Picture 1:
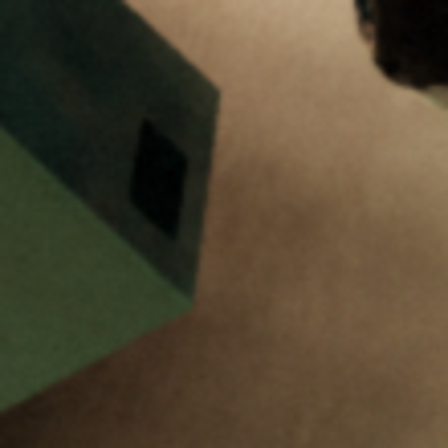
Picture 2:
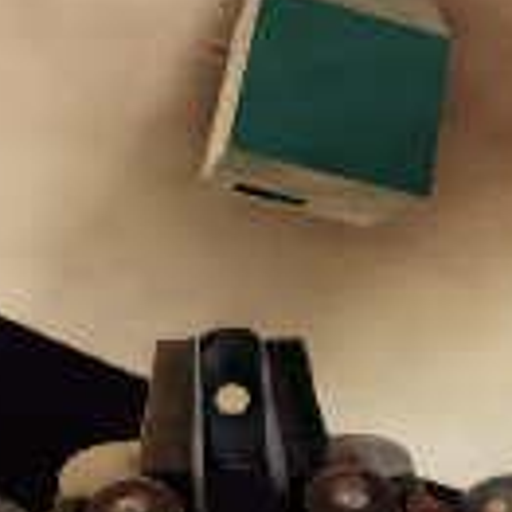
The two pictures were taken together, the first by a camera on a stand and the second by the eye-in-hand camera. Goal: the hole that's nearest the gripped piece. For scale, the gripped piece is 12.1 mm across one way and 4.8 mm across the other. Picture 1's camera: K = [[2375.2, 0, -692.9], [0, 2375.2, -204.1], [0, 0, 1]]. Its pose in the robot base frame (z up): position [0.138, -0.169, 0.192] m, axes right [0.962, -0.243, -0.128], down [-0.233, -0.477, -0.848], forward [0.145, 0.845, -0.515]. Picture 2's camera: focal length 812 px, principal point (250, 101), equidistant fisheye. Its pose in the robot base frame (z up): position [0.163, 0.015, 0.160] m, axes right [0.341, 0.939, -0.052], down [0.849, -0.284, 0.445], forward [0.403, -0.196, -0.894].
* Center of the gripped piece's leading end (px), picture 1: (402, 77)
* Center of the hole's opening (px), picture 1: (158, 178)
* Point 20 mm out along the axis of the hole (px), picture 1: (332, 75)
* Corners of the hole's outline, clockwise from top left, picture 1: (142, 114), (188, 156), (175, 244), (128, 200)
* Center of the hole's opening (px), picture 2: (269, 195)
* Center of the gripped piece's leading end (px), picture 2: (229, 328)
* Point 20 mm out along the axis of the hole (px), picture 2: (247, 301)
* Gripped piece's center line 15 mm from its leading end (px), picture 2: (233, 410)
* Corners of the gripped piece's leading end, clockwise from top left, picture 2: (199, 329), (256, 326), (258, 327), (202, 330)
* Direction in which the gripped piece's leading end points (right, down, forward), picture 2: [-0.05, -0.95, 0.32]
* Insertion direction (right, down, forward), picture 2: [0.20, -0.92, 0.33]
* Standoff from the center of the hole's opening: 25.3 mm
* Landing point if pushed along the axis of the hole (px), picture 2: (257, 196)
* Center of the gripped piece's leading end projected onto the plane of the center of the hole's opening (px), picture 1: (176, 208)

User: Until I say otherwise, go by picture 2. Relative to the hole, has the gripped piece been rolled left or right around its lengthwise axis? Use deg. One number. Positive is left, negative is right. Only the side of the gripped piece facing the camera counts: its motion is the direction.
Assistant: 15

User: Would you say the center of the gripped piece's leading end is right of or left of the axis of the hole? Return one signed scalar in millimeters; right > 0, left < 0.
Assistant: -2.3

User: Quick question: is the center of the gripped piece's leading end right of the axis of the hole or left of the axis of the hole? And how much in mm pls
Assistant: 2.3 mm left

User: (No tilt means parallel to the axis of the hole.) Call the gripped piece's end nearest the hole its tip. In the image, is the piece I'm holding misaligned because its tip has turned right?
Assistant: No

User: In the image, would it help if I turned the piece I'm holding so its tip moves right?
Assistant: Yes

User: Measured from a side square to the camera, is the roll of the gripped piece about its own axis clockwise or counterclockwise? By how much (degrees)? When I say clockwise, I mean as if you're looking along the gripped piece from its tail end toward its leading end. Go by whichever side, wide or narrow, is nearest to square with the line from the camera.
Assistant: Unclear from this view: probably between 9° clockwise and 19° counterclockwise. I'd look again from closer, or from another side.

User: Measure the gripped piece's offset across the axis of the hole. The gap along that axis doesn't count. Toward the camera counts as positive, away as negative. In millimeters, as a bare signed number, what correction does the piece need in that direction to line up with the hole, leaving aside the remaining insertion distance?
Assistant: 2.2

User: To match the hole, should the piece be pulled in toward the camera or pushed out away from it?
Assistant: Pulled in
